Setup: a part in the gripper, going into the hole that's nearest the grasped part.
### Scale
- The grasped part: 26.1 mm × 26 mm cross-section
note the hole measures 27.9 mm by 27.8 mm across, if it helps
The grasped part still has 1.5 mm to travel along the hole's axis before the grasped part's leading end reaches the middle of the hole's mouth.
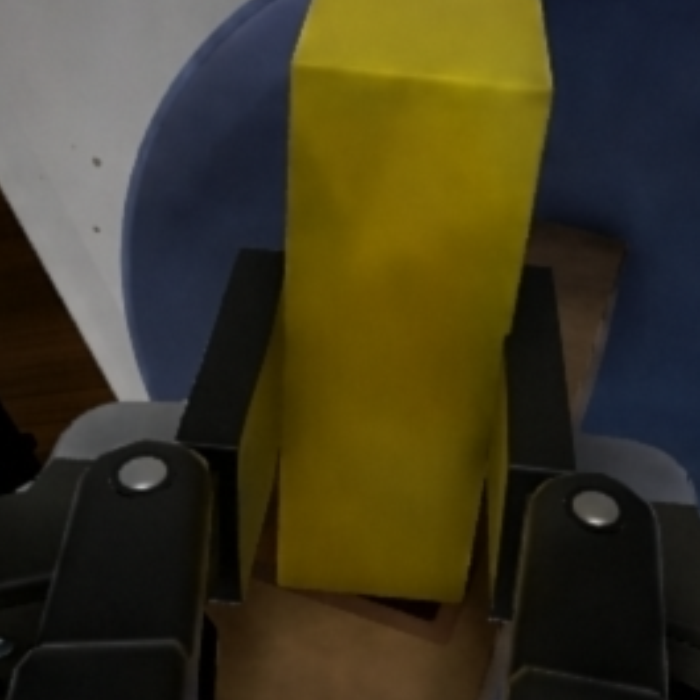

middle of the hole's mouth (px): (375, 520)
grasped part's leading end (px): (376, 523)
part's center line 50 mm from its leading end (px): (403, 250)
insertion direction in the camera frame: [-0.09, 0.85, 0.52]
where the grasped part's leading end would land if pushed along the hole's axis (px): (375, 530)
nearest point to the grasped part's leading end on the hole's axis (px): (376, 513)
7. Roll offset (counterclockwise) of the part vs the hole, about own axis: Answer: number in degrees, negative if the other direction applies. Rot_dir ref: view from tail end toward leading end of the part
17
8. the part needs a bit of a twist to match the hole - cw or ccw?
cw
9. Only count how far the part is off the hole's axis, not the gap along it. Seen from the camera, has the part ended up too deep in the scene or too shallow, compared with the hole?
Too shallow
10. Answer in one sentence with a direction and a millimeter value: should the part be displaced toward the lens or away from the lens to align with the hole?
It should be displaced 2 mm away from the lens.
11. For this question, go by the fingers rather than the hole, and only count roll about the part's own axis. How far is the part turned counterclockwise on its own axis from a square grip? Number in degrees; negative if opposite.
0
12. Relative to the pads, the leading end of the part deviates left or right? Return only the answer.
left
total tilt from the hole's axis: 2 degrees
